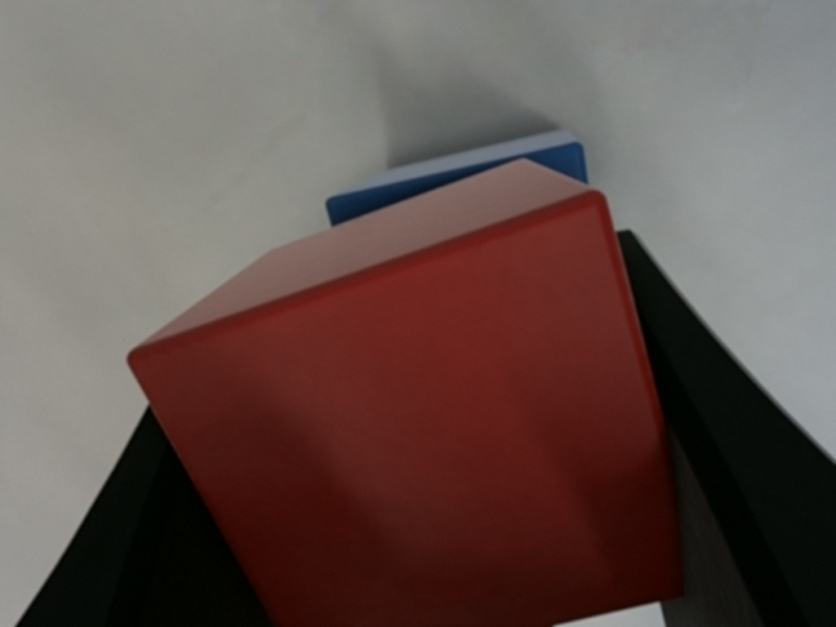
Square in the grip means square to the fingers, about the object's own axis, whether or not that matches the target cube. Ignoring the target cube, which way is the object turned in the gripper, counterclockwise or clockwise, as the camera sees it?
It's turned counterclockwise in the gripper.
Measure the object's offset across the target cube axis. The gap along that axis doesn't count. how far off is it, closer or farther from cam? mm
farther, 5 mm
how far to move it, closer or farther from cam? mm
closer, 5 mm
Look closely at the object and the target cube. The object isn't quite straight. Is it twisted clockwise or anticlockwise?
anticlockwise
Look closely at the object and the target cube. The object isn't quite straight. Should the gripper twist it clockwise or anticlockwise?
clockwise
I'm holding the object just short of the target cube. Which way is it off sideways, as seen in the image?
Left.
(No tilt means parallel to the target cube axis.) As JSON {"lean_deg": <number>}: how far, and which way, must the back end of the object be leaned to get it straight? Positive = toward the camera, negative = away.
{"lean_deg": -4.6}
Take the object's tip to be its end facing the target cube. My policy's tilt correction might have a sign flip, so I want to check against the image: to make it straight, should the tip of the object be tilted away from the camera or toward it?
The tip should be tilted toward the camera.
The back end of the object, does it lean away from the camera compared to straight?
No
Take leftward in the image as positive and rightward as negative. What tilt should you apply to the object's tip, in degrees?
-7.3°
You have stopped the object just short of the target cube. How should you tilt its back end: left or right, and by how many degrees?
Left, 7.3°
